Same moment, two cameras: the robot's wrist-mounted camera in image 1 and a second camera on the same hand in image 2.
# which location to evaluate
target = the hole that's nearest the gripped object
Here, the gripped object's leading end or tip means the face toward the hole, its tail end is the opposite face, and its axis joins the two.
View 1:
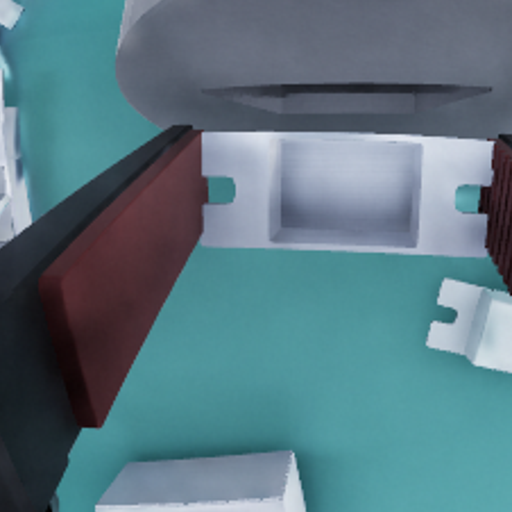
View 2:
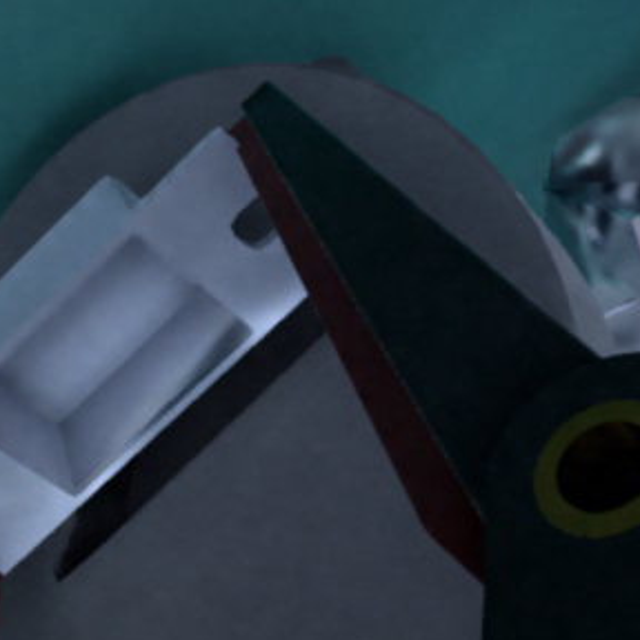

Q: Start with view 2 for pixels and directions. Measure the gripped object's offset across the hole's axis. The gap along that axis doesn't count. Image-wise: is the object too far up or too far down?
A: Too far down

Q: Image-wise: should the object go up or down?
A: Up

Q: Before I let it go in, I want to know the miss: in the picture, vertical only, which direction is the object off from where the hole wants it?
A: Down

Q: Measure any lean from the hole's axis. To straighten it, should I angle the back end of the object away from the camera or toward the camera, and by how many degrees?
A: Toward the camera, 21 degrees

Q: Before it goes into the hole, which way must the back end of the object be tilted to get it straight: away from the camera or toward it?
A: The back end must be tilted 21° toward the camera.

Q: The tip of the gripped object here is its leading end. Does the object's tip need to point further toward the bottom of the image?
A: No

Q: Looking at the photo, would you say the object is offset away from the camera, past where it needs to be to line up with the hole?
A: No

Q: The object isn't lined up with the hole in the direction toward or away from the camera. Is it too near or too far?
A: Too near

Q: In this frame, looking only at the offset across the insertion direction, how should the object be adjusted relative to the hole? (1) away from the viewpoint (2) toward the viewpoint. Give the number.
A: 1
